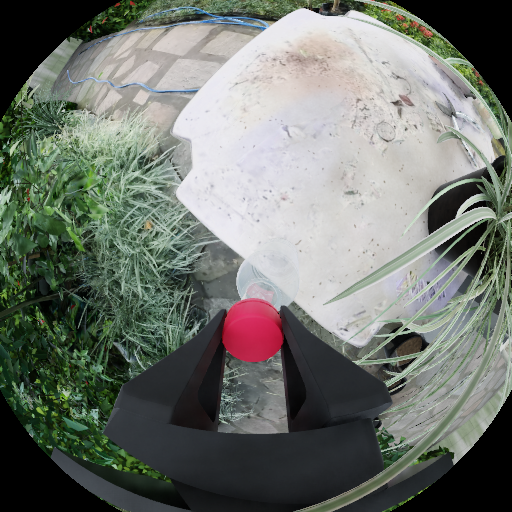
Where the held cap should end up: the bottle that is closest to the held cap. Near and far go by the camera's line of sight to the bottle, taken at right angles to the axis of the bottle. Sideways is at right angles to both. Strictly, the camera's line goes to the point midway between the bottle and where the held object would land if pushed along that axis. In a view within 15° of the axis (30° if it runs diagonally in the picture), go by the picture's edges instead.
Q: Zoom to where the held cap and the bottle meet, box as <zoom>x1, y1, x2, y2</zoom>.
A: <zoom>220, 250, 320, 350</zoom>
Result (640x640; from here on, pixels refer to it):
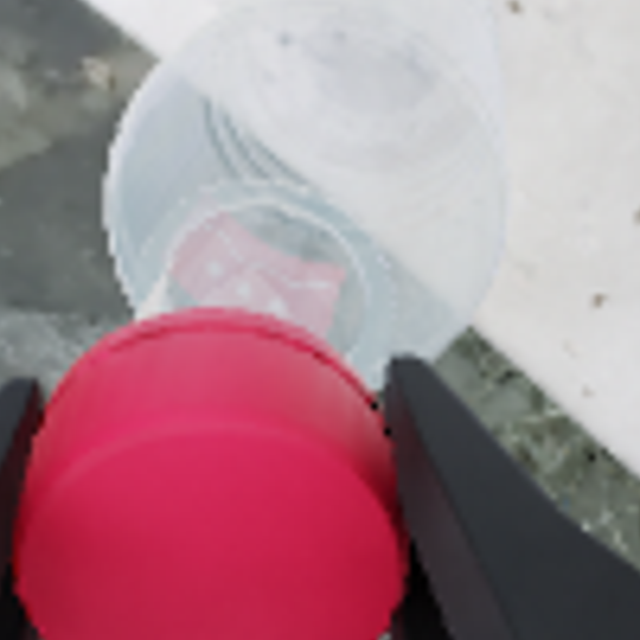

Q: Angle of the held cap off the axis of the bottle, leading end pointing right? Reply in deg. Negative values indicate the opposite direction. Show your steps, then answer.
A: Leading end at (213, 465)
10 mm back along its center line: (211, 527)
If it were straight, that would be at (188, 524)
The difference has a component of 22.0 px right
At about 12.08 px/mm, that's 22.0 / 12.08 = 1.8 mm
Its back end leans asin(1.8 / 10) = 10° that way, so its leading end points left
=> -10

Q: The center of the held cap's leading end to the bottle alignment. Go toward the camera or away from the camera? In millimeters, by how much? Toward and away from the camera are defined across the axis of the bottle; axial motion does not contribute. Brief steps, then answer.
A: Leading end at (213, 465), bottle at (236, 362)
Gap along the axis ≈ 30.4 mm
Pushed straight on, it lands at (268, 330)
Its miss has a component of 41.2 px toward the camera
Scale that way ≈ 7.92 px/mm
Offset = 41.2 / 7.92 = 5.2 mm
=> away, 5.2 mm

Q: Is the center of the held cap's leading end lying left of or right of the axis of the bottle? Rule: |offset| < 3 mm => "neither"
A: neither
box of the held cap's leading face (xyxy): [36, 305, 390, 604]
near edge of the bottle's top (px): (276, 267)
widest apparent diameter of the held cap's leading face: 354 px
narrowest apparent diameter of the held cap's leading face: 296 px
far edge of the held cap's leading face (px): (156, 595)
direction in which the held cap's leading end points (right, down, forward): [0.00, -0.21, 0.98]
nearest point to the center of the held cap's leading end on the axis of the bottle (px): (174, 500)
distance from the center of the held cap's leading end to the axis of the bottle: 5.5 mm
